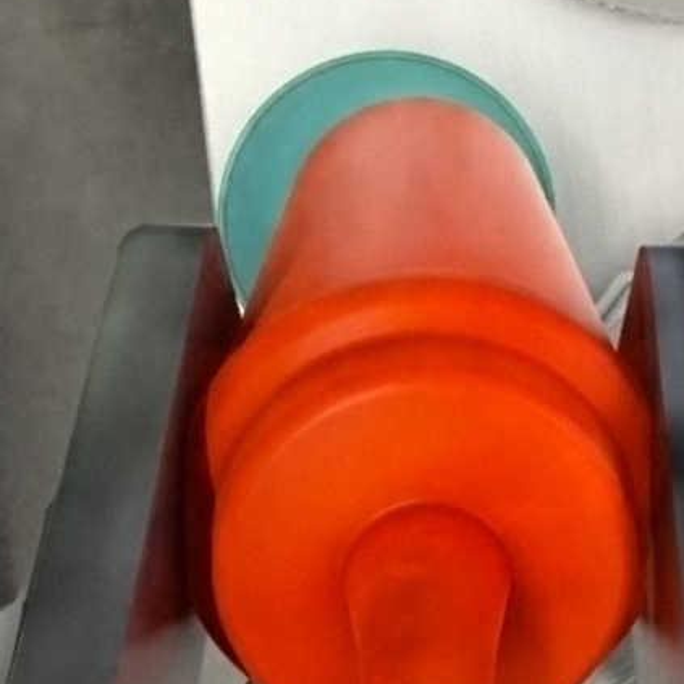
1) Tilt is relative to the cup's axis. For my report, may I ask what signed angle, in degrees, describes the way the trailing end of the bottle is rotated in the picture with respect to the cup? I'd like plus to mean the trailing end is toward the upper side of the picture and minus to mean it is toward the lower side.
-9.7°
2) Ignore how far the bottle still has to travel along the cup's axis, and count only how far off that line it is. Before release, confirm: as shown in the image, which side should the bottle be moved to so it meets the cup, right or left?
Left
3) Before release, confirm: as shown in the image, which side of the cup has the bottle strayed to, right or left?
Right
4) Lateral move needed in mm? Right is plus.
-4 mm
